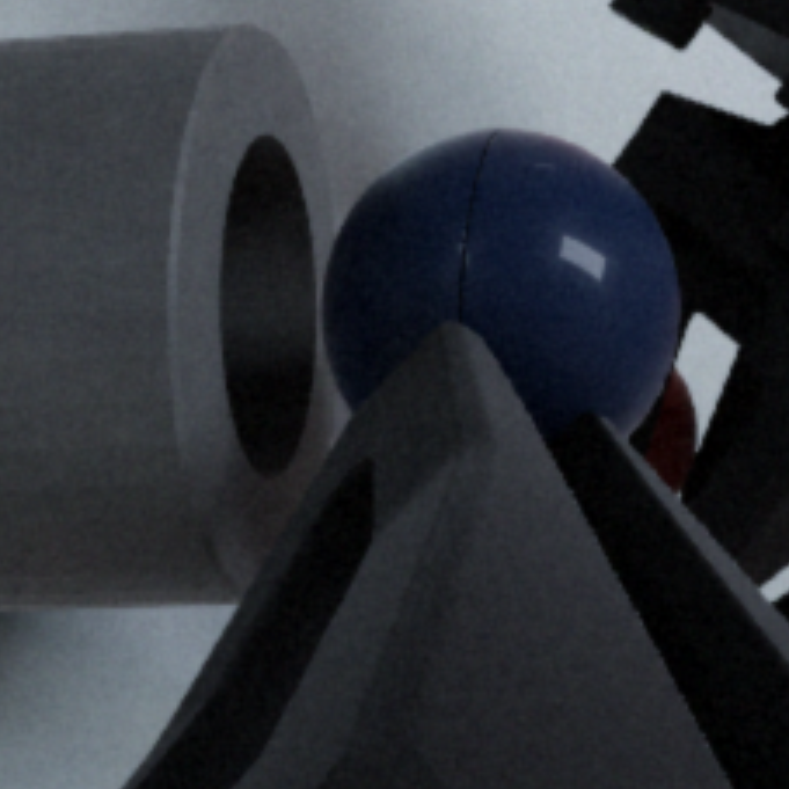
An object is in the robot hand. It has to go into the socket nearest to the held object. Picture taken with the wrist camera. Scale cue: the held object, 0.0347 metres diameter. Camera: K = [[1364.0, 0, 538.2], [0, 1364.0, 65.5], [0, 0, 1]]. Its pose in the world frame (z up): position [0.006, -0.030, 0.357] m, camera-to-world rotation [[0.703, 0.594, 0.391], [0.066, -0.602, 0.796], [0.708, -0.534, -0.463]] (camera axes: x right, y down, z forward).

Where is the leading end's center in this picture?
[331, 299]
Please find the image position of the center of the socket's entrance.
[273, 302]
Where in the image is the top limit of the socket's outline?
[271, 135]
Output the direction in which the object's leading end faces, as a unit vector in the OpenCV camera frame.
[-0.98, 0.00, 0.18]
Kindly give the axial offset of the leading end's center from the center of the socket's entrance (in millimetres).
7.7 mm
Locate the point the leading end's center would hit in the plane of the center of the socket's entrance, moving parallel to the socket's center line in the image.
[256, 303]
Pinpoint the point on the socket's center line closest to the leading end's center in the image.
[345, 299]
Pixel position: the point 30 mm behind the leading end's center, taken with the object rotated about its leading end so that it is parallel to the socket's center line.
[631, 284]
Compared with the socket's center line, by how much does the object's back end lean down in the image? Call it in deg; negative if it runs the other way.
5
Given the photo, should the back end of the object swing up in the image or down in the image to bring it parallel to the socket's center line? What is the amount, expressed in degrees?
Up, 5 degrees
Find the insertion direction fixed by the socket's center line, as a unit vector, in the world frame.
[-0.63, -0.04, -0.78]
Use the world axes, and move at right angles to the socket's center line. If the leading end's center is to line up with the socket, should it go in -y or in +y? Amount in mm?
+y, 4.3 mm
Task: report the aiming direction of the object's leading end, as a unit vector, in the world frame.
[-0.62, 0.08, -0.78]
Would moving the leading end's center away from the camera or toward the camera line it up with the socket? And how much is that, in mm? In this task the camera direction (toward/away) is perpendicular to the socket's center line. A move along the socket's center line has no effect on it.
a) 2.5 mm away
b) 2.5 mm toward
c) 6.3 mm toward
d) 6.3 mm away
d
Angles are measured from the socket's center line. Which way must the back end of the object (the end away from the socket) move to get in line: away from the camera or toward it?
Away from the camera
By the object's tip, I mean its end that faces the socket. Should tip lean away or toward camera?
toward
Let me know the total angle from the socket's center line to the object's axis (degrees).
7 degrees
